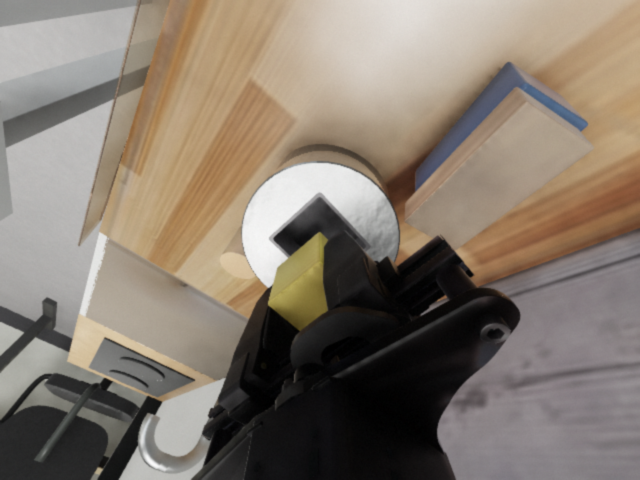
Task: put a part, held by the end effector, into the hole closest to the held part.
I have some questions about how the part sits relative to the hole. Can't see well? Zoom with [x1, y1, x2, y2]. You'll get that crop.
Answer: [210, 90, 460, 340]
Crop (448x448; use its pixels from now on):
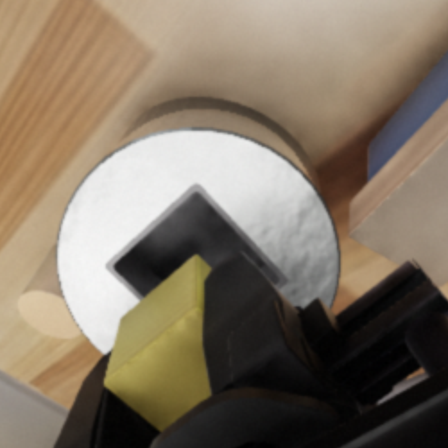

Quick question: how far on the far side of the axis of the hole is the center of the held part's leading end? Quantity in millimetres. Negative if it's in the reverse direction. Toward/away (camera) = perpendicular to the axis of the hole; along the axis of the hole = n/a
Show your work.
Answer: Leading end at (195, 322), hole at (196, 273)
Gap along the axis ≈ 2.5 mm
Pushed straight in, it lands at (196, 317)
Its miss has a component of 44.0 px farther from the camera
Scale that way ≈ 3.44 px/mm
Offset = 44.0 / 3.44 = 12.8 mm
Answer: 12.8
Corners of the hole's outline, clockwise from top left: (111, 266), (196, 189), (281, 280), (195, 347)
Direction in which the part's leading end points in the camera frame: [0.00, -0.41, 0.91]
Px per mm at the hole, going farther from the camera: 3.6
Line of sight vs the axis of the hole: 24°
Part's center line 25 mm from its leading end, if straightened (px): (189, 377)
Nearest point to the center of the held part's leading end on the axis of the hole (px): (195, 277)
